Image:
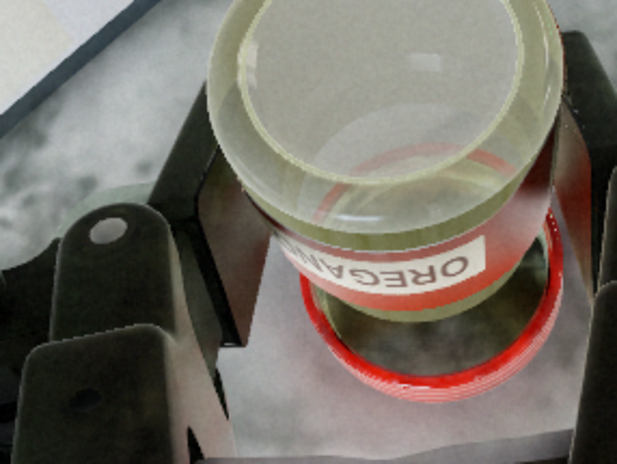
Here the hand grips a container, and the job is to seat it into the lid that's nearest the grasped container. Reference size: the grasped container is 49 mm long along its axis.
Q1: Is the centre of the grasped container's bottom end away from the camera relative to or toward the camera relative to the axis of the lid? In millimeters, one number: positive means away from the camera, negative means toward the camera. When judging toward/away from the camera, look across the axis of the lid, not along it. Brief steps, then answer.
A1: Bottom at (414, 207), lid at (429, 258)
Gap along the axis ≈ 1.0 mm
Pushed straight in, it lands at (415, 209)
Its miss has a component of 50.6 px away from the camera
Scale that way ≈ 5.55 px/mm
Offset = 50.6 / 5.55 = 9.1 mm
Answer: 9.1
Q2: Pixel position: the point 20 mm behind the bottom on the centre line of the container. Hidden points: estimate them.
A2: (402, 155)
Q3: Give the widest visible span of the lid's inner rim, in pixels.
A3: 245
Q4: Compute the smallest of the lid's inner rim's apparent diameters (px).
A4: 225
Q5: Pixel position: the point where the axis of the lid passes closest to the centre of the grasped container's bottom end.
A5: (428, 256)
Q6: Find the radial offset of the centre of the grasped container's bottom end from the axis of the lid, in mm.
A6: 9.1
